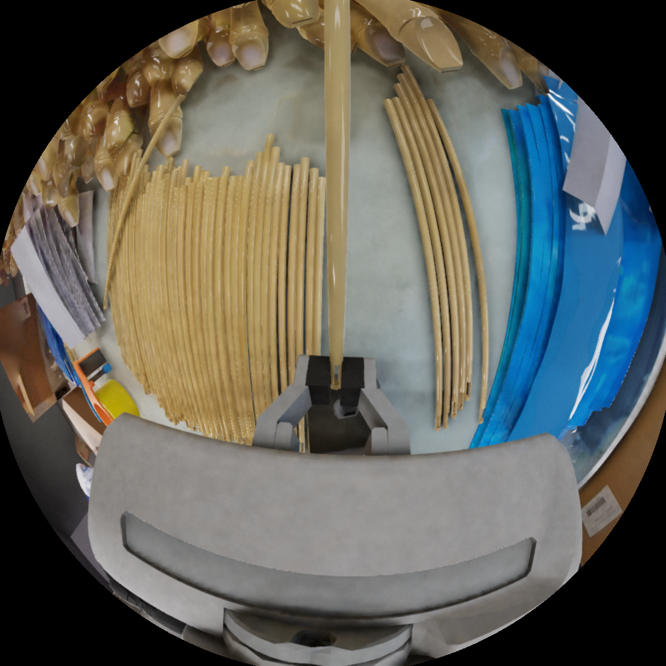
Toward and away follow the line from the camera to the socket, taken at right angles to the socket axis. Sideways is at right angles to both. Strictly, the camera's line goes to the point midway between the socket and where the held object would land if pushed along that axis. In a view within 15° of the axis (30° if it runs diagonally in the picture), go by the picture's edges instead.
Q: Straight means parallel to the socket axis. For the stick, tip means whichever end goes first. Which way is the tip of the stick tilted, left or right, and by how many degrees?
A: Left, 15 degrees

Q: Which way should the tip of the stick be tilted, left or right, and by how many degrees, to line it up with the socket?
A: Right, 15 degrees

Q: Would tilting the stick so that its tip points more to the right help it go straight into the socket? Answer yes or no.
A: yes

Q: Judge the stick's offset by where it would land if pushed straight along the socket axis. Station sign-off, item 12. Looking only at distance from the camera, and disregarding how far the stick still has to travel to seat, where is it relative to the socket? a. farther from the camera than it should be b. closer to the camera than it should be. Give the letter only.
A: a

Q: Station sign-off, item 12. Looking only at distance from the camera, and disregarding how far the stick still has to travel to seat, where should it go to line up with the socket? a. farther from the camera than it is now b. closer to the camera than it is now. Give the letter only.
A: b
